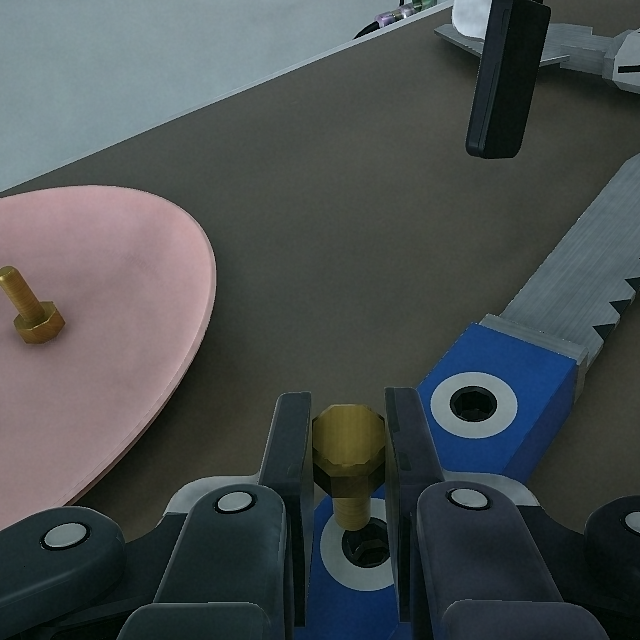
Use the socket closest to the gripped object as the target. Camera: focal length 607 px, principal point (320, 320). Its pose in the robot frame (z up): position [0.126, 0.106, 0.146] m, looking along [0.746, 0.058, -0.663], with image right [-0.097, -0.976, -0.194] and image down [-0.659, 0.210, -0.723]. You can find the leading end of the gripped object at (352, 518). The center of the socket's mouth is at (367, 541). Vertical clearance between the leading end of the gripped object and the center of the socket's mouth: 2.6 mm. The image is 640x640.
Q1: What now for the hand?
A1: Tilt the gripped object's tail end 7° left and 3° away from the camera, pivoting on its lower end. Move the gripped object 1.7 mm right and 4.9 mm toward the camera. Then slide it straight in.
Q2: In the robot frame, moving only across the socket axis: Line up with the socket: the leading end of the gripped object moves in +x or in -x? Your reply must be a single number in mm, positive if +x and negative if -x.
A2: -4.6
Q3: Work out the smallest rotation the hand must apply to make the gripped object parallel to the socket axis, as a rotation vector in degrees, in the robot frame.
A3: [-8, 2, 0]
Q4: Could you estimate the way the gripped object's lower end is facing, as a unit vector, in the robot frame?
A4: [0.03, 0.13, -0.99]
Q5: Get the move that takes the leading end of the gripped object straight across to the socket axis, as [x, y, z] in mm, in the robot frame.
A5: [-4.6, -2.3, 0.0]
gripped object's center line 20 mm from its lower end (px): (350, 466)
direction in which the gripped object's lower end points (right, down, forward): [0.06, 0.73, 0.69]
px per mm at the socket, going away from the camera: 4.4
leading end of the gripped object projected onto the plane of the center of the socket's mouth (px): (354, 524)
